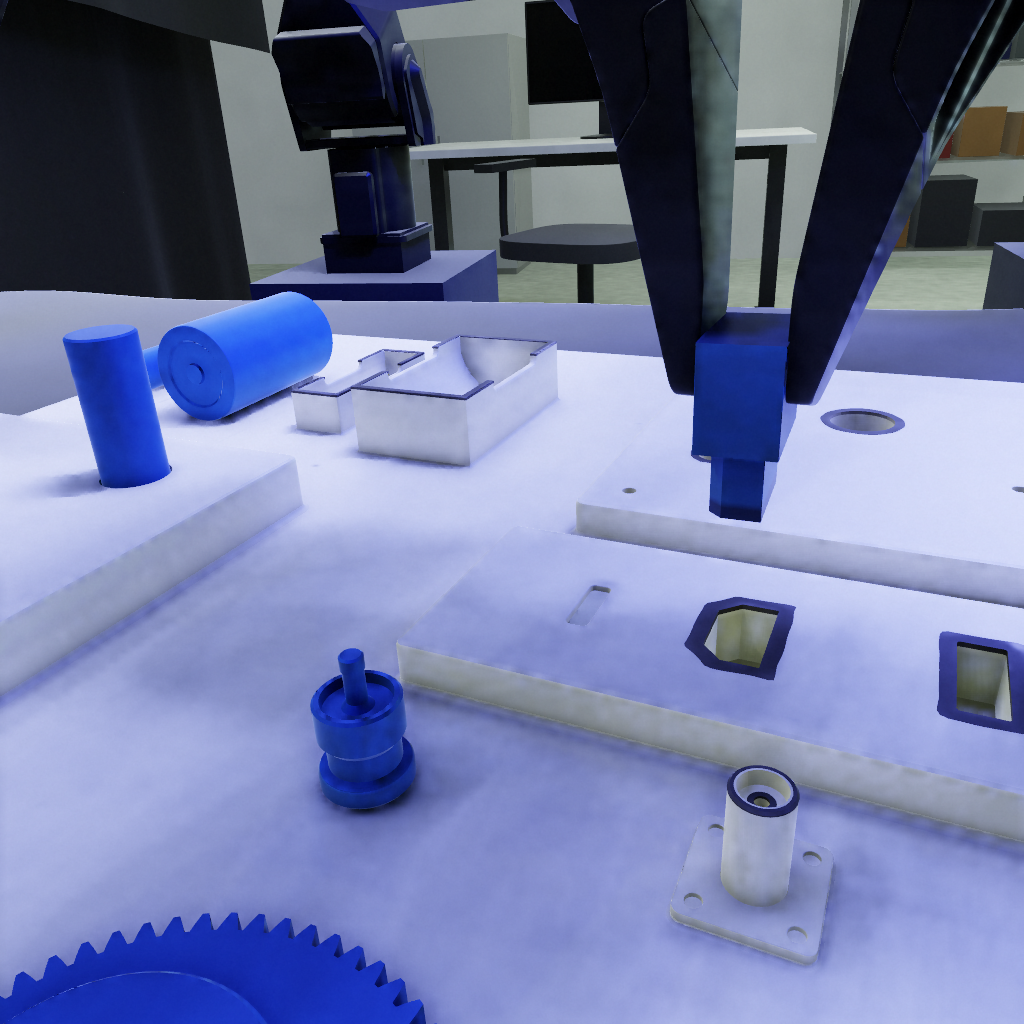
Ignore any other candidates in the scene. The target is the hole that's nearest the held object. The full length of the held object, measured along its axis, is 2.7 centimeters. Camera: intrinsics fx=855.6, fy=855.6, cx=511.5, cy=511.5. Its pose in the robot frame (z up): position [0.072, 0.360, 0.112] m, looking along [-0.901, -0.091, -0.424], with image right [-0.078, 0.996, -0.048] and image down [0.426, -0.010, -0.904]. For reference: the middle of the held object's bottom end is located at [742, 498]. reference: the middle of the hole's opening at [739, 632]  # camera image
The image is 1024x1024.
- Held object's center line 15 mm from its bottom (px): [748, 405]
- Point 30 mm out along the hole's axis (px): [752, 470]
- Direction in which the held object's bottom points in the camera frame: [0.05, 0.91, 0.41]
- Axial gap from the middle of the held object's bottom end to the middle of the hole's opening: 26.3 mm
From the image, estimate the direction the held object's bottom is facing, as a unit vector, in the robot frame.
[0.02, 0.01, -1.00]
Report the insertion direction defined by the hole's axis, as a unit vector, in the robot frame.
[0.00, 0.00, -1.00]
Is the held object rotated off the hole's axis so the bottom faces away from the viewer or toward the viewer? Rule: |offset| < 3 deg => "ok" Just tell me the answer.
ok
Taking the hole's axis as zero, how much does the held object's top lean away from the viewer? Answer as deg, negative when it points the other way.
+1
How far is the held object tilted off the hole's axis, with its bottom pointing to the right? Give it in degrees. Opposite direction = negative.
+1
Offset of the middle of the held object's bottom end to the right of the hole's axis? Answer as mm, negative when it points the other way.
-1.2
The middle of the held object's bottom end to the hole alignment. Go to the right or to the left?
Right
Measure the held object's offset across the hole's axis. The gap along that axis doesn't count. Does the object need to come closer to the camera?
No.
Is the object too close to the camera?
Yes.
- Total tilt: 1 deg
